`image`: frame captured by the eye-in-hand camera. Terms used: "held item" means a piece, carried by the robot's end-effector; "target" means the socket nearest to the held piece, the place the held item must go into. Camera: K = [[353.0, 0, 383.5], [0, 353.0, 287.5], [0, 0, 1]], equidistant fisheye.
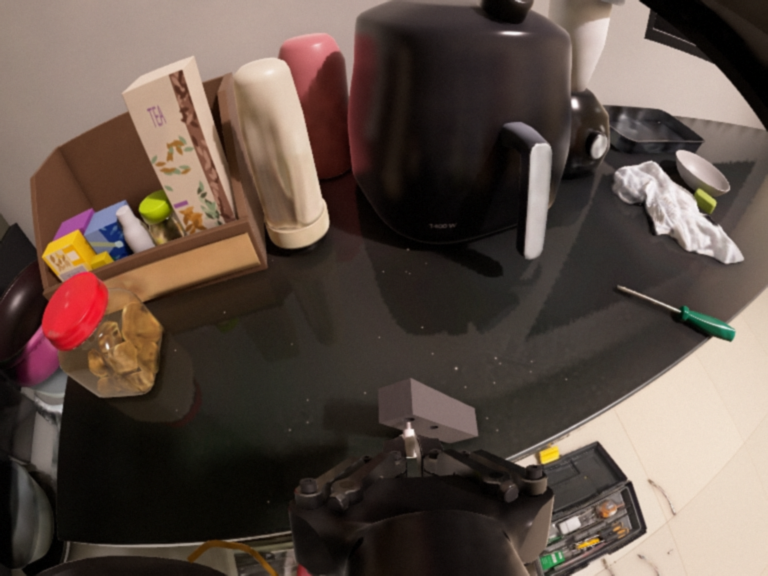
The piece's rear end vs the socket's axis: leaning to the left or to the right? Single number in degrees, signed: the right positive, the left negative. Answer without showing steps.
0
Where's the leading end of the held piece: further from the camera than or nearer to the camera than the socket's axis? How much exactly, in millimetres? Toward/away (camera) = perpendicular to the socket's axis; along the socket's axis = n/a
Hard to tell from this view: somewhere between 4.0 mm nearer and 6.0 mm further. A closer look or another angle would help.
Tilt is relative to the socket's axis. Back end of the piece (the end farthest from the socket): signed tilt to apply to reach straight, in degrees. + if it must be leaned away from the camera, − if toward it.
-9°
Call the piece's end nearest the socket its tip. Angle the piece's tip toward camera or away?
away
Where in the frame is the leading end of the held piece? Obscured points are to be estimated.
[408, 422]
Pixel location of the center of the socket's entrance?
[408, 419]
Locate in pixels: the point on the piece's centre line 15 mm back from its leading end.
[409, 444]
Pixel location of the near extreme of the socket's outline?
[408, 417]
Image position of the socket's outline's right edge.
[414, 419]
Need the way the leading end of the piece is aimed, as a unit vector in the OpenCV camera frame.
[-0.03, -0.87, 0.50]
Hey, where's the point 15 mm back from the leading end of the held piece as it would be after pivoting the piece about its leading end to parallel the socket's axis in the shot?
[409, 444]
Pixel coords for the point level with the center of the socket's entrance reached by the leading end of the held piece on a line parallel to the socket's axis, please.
[407, 419]
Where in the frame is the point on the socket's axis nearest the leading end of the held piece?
[408, 421]
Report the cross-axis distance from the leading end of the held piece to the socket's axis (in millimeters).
0.4
